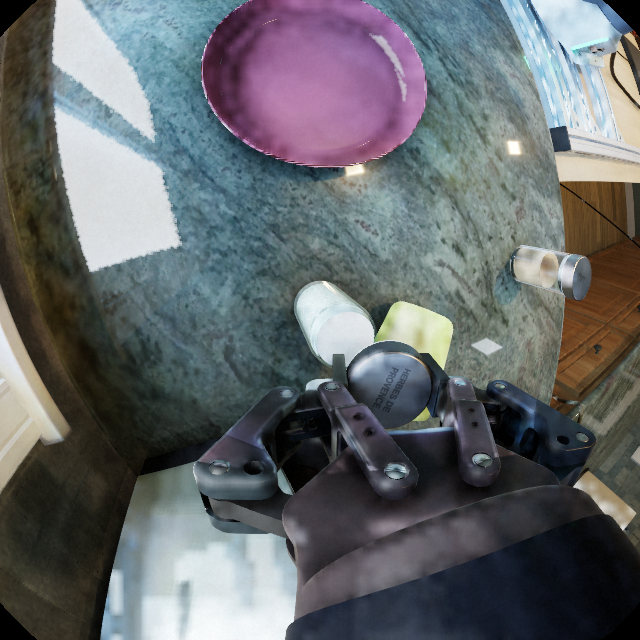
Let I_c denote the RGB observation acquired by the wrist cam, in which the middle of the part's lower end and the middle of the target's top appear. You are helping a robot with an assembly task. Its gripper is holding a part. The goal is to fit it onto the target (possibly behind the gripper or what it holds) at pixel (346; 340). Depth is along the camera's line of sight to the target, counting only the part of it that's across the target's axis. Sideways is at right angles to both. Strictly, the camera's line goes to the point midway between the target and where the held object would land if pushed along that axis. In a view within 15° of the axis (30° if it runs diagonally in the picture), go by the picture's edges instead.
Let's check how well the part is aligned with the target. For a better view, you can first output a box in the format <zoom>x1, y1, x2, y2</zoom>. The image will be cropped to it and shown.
<zoom>280, 280, 470, 470</zoom>
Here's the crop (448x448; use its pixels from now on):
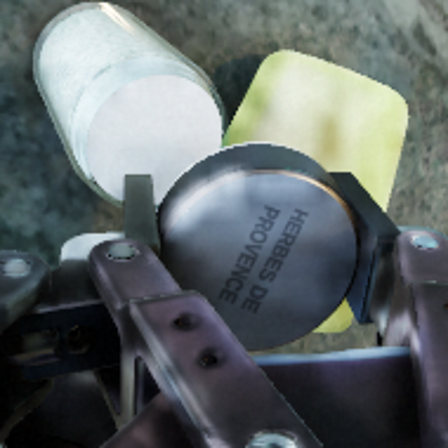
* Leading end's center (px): (249, 235)
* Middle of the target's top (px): (157, 143)
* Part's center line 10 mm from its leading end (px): (257, 256)
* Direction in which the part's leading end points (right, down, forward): [0.05, -0.27, 0.96]
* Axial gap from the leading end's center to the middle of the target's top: 34 mm
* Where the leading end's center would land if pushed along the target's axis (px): (198, 175)
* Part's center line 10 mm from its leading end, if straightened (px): (268, 257)

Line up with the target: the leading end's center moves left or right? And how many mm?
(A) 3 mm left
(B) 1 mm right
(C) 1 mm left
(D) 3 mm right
A

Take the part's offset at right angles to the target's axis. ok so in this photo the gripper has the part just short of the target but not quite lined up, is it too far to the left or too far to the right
too far to the right

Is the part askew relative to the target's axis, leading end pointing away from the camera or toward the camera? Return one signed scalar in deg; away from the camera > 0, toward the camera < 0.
11

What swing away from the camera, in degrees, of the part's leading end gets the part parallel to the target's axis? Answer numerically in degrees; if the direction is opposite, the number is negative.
-11

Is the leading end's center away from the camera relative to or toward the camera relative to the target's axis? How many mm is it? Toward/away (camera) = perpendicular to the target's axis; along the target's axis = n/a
Away, 15 mm

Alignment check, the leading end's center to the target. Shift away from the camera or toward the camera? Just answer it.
Toward

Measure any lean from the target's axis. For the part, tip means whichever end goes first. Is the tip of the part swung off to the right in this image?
Yes.

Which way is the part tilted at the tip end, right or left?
Right
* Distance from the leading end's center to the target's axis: 16 mm
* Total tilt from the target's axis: 15 degrees
